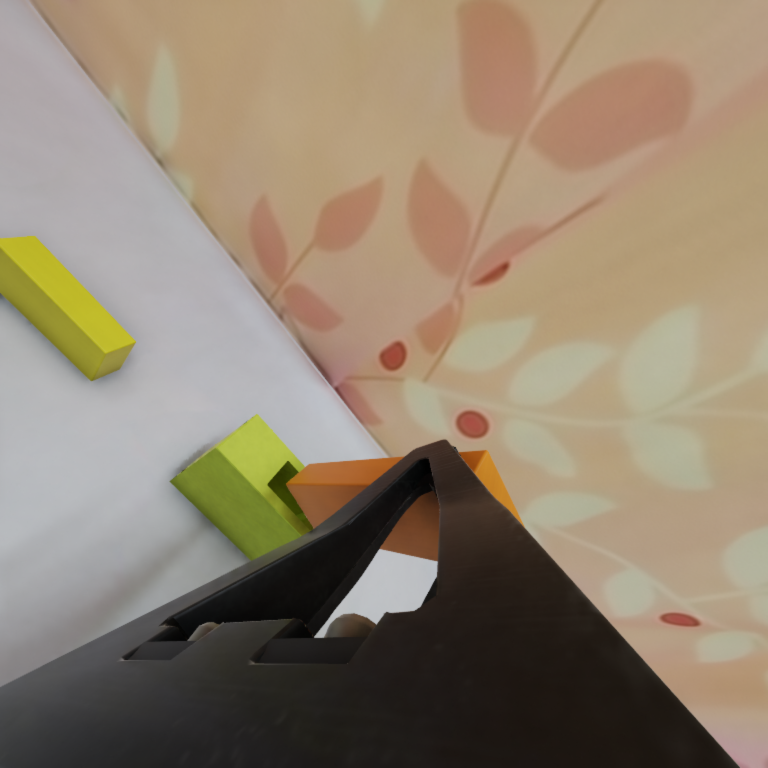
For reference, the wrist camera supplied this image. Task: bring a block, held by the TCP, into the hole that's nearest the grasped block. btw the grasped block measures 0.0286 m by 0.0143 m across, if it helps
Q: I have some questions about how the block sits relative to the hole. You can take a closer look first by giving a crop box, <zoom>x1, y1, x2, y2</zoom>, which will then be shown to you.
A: <zoom>240, 350, 540, 650</zoom>
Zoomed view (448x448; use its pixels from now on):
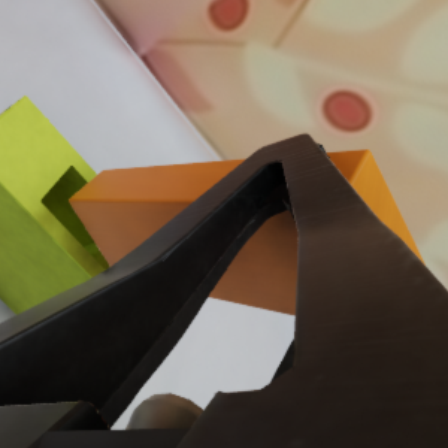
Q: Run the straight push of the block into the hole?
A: No. Tilt the block's tail end 12° toward the top of the picture and 9° away from the viewer, pivoting on its leading end. Twist it 7° anticlockwise, as seen from its tail end. Move the block 4.2 mm toward the top of the picture and 2.7 mm away from the viewer. Then slide it straight in.
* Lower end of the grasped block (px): (110, 222)
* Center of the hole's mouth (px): (88, 216)
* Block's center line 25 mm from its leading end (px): (160, 226)
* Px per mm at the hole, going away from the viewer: 2.7
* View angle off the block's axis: 32°
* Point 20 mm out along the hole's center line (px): (127, 200)
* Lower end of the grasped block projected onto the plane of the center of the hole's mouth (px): (85, 232)
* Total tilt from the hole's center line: 15°
